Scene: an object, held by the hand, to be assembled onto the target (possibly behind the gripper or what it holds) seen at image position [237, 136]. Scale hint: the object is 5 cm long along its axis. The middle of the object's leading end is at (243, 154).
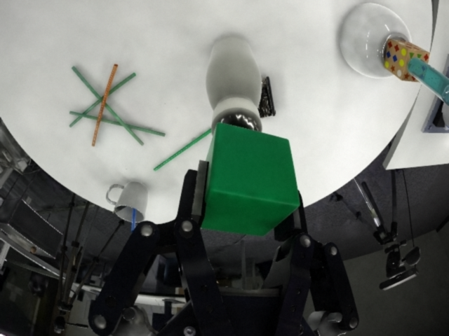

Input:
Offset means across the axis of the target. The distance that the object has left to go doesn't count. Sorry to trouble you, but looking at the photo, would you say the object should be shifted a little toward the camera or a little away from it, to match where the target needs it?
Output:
away

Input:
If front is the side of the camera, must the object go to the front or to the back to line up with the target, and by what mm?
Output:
To the back, 2.9 mm.

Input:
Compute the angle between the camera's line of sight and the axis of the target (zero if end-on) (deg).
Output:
37°

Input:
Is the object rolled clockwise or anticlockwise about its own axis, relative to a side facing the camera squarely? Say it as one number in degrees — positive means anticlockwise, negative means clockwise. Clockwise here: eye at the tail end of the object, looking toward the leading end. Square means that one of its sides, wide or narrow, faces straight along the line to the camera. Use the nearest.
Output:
-18

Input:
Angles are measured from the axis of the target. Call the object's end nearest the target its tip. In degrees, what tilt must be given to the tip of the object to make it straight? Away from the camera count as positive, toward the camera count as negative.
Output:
+6°

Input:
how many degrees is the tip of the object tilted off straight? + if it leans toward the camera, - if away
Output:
+6°

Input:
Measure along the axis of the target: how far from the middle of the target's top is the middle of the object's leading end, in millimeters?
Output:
25.1 mm

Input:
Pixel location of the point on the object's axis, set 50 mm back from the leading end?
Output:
(242, 219)

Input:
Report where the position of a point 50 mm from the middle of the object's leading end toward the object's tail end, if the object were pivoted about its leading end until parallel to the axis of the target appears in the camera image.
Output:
(247, 214)

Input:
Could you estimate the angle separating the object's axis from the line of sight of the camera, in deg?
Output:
48°
